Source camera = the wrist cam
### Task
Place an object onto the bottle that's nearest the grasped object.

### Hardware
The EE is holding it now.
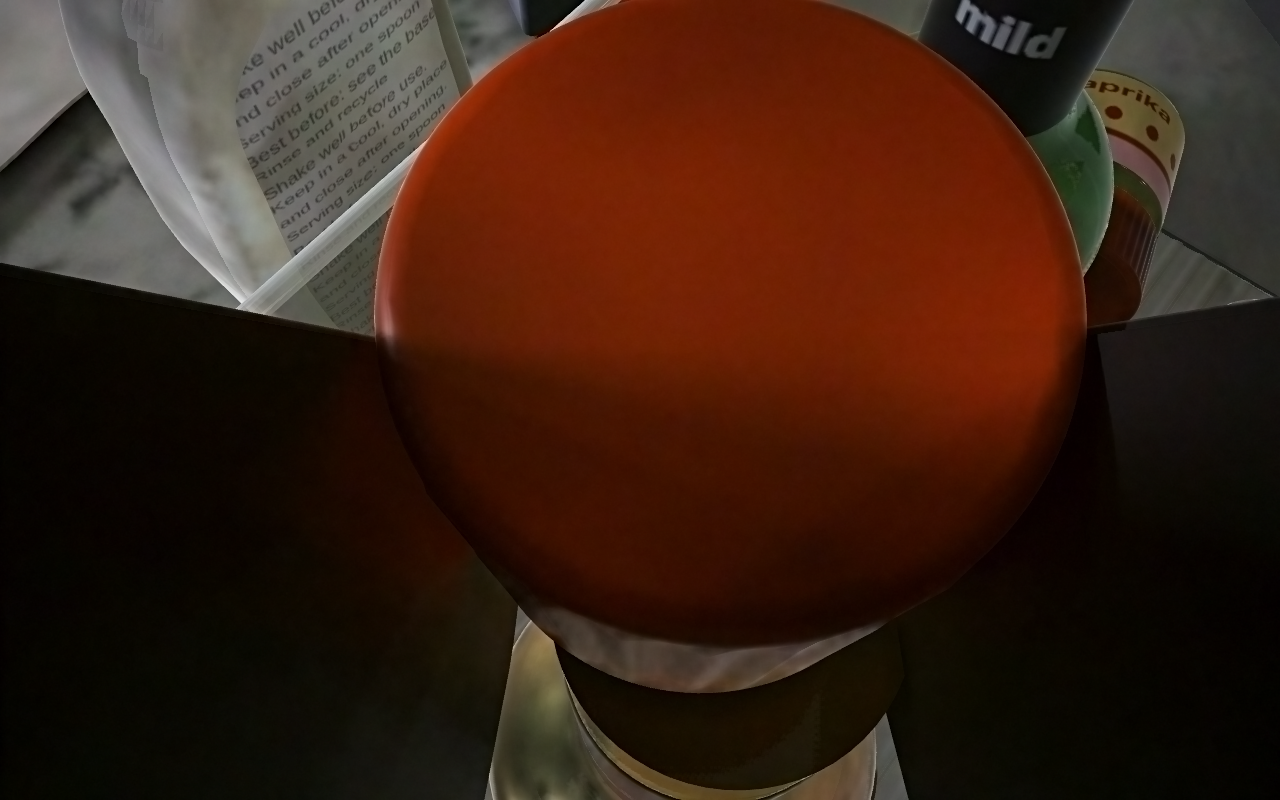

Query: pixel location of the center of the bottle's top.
(731, 594)

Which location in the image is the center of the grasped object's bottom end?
(697, 457)

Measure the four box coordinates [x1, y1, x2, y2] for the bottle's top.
[551, 425, 916, 789]

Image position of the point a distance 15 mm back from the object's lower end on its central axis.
(718, 348)

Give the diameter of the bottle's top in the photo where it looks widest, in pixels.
374

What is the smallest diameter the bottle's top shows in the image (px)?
357

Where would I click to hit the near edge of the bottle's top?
(693, 786)

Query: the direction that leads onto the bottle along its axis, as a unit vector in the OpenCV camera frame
[0.01, 0.41, 0.91]

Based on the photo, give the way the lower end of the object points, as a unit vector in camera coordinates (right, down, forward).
[0.00, 0.33, 0.94]

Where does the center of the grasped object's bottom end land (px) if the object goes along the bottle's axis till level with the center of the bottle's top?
(692, 497)

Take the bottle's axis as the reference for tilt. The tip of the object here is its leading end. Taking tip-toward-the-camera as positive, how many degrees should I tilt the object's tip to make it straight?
5 degrees

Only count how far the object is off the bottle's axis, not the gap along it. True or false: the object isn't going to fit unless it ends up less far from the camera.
True

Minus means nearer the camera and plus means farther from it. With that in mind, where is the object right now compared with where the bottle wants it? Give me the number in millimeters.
+5 mm

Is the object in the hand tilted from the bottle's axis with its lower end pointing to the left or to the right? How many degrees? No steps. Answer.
1° left

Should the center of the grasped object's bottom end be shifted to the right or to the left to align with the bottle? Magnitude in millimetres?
3 mm right

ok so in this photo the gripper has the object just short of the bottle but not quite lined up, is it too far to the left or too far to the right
too far to the left

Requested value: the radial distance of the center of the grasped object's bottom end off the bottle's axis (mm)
6
